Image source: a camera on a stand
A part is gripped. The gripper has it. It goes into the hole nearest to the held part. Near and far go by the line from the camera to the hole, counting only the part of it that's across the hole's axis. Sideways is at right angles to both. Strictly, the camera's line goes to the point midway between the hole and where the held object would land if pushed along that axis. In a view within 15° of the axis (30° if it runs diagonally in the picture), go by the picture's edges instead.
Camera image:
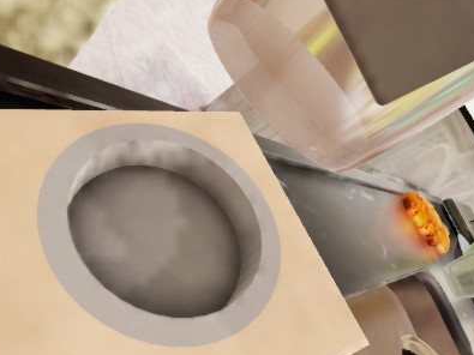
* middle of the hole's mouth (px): x=174, y=217
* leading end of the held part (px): x=283, y=92
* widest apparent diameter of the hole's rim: 205 px
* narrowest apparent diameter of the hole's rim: 165 px
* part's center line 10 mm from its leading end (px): x=314, y=62
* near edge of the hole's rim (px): x=115, y=296
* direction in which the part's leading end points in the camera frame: [-0.63, 0.53, 0.57]
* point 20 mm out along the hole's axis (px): x=203, y=173
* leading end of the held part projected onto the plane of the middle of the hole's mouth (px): x=223, y=172
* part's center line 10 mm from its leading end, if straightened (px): x=307, y=60
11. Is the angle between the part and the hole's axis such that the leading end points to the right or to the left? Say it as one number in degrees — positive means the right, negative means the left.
-10.5
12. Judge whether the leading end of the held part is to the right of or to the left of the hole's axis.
right
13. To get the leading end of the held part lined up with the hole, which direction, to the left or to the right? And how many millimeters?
left, 4.2 mm
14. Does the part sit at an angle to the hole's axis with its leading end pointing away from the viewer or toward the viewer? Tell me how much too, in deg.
toward, 12.0°
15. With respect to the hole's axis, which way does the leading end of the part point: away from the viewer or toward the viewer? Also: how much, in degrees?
toward, 12.0°
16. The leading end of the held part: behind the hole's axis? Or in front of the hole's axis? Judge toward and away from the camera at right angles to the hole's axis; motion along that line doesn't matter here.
behind
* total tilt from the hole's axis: 15.9°
